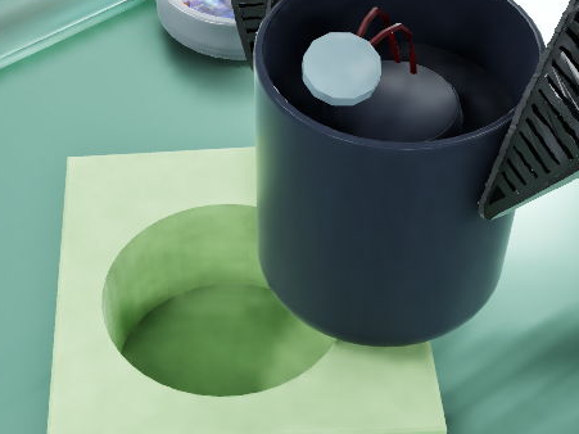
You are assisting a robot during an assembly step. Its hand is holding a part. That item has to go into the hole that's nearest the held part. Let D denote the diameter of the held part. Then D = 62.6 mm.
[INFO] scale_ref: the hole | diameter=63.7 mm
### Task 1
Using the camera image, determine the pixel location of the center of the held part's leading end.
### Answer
(377, 253)
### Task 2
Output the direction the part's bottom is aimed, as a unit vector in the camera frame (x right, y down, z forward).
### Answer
[0.07, 0.66, 0.75]
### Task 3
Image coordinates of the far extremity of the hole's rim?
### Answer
(230, 203)
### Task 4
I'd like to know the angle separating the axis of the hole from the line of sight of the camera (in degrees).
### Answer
39°
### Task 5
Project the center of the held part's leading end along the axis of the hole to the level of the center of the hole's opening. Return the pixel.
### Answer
(377, 260)
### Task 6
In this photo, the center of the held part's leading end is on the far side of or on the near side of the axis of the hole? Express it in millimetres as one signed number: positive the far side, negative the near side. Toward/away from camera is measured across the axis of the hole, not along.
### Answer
12.4
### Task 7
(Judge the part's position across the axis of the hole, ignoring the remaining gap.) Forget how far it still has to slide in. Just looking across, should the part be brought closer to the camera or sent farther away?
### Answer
closer
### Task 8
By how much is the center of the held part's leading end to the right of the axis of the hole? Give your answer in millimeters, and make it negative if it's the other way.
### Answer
39.5
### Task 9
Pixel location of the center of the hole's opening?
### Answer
(223, 293)
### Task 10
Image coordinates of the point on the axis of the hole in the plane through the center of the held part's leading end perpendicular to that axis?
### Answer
(223, 286)
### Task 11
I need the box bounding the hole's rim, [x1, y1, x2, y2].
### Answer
[101, 204, 347, 395]
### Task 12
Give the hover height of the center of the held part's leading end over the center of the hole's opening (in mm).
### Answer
2.8 mm
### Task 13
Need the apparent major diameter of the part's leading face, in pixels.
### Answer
241 px
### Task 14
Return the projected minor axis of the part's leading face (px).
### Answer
179 px
